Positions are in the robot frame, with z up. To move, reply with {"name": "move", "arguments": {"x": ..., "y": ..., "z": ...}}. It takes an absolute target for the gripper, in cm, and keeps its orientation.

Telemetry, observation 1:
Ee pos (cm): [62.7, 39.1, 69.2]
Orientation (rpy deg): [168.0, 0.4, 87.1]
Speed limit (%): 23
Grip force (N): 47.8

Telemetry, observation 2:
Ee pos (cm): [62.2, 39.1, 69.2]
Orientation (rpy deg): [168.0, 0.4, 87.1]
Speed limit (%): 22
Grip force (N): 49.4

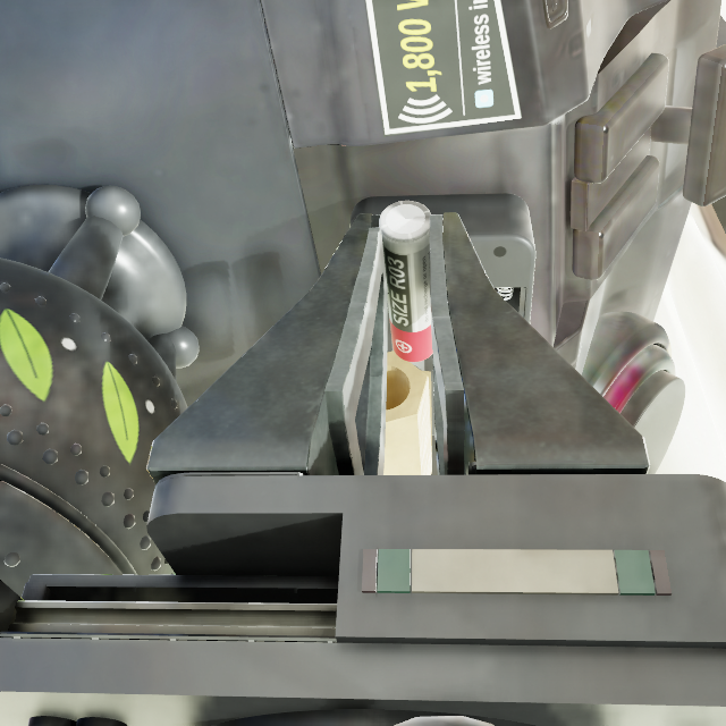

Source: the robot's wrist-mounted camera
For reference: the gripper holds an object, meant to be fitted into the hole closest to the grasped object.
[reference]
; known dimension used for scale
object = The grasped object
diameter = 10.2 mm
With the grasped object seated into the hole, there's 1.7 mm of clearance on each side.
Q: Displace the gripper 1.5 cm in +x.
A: {"name": "move", "arguments": {"x": 63.7, "y": 39.1, "z": 69.2}}
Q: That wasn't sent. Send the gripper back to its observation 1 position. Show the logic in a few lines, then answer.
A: Now at [62.2, 39.1, 69.2]
Move by [0.5, 0.0, 0.0]
x: 62.2 + 0.5 = 62.7
y: 39.1 + 0.0 = 39.1
z: 69.2 + 0.0 = 69.2
=> {"name": "move", "arguments": {"x": 62.7, "y": 39.1, "z": 69.2}}
